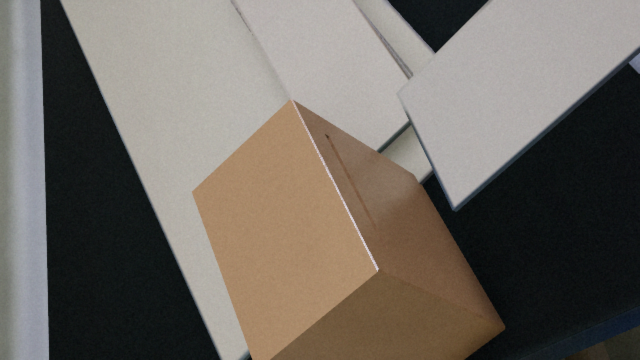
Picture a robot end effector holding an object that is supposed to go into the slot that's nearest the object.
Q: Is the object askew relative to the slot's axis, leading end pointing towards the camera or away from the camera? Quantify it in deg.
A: 10° away
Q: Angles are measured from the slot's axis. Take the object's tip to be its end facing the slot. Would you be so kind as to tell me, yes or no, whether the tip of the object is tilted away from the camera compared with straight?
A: Yes
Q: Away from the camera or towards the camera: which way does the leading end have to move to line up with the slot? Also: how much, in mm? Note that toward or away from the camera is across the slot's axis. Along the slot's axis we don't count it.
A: 5.0 mm towards
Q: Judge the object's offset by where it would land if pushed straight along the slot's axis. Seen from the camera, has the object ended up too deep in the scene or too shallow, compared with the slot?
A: Too deep
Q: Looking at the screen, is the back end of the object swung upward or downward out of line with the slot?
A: upward
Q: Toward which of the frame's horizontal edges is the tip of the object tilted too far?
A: Toward the bottom edge
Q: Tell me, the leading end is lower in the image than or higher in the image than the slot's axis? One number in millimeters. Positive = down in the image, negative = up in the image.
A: 5.1
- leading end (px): (423, 150)
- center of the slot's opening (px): (355, 188)
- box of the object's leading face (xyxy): [394, 94, 456, 211]
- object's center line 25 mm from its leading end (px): (478, 99)
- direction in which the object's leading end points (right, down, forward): [-0.63, 0.62, 0.47]
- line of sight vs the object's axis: 68°
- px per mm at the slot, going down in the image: 3.0
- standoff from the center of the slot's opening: 24.7 mm
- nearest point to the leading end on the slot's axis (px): (410, 140)
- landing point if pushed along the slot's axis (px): (368, 197)
